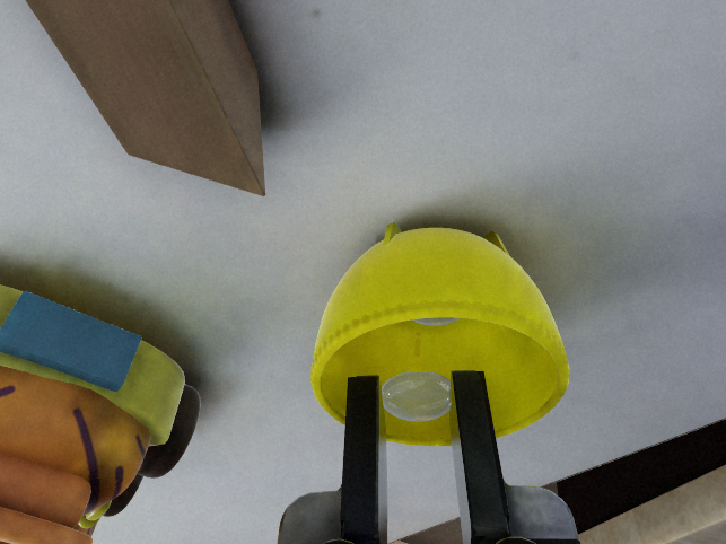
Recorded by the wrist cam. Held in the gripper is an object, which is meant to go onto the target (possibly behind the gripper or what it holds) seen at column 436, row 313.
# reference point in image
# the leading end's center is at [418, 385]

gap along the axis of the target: 19 mm
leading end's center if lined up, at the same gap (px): [440, 376]
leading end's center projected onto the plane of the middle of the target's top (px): [415, 323]
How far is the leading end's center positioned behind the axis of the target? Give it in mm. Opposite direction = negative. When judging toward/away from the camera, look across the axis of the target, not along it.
+4
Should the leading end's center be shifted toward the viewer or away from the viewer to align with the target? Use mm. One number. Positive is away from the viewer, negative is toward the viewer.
-4
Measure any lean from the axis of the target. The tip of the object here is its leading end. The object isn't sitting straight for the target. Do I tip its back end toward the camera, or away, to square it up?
Toward
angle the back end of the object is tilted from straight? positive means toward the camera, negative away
-6°
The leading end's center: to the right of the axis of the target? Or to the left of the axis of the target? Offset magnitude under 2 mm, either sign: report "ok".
left
